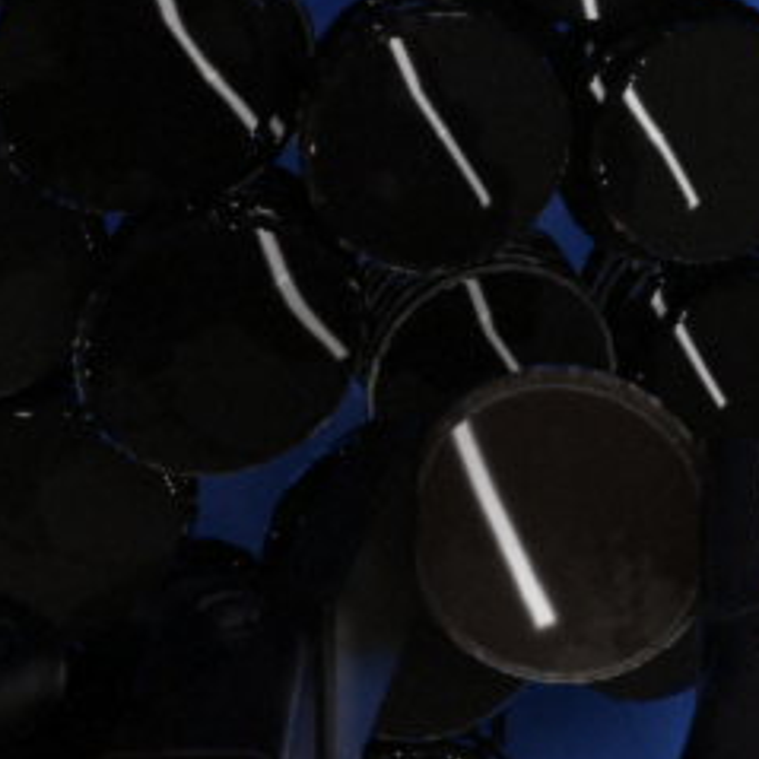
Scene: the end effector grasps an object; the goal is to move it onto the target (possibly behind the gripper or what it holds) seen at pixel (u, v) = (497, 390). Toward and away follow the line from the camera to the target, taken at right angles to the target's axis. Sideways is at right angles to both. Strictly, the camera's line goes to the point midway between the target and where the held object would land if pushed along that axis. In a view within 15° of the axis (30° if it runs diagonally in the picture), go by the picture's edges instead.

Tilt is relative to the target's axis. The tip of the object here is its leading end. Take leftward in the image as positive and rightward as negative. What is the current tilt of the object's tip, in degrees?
-18°

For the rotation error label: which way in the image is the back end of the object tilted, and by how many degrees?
Left, 18°

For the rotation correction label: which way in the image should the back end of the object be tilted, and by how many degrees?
Right, 18°

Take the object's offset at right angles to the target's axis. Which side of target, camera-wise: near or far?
Near.

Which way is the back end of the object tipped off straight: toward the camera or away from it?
The back end is tipped toward the camera.

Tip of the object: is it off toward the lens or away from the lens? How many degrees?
Away from the lens, 14°
